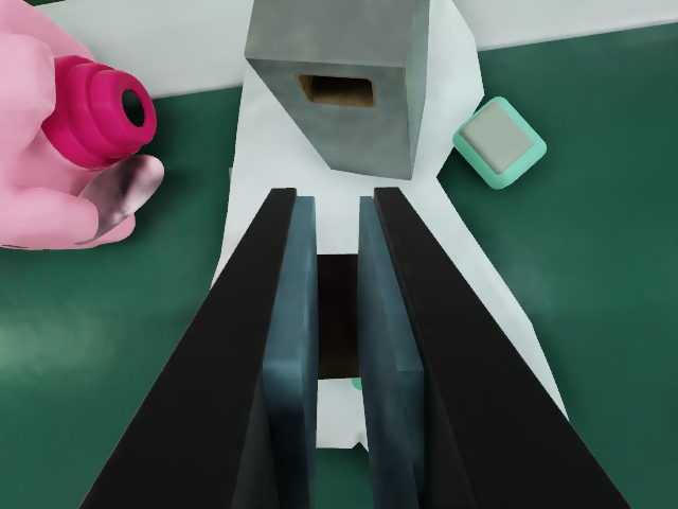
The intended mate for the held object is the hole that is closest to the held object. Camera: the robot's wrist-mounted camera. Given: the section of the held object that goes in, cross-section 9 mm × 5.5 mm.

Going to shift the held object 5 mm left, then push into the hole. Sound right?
Not yet. Tilt the held object's tail end 11° left, pivoting on its leading end. Turn it 18° counterclockwise, as seen from its tail end. Then make that move, and guide it straight in.
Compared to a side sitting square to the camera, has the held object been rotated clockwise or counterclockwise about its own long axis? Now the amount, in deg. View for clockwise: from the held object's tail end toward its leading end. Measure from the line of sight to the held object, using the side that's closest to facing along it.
Clockwise, 6°
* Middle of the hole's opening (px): [337, 91]
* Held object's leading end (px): [336, 254]
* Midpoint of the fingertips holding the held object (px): [335, 268]
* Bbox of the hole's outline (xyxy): [293, 74, 377, 107]
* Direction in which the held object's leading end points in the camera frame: [-0.02, -1.00, 0.01]
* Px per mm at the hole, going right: 5.2
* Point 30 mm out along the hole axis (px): [309, 245]
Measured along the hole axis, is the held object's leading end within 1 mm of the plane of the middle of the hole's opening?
No
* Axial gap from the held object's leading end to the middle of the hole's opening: 31 mm
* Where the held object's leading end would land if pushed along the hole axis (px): [363, 98]
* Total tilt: 11°
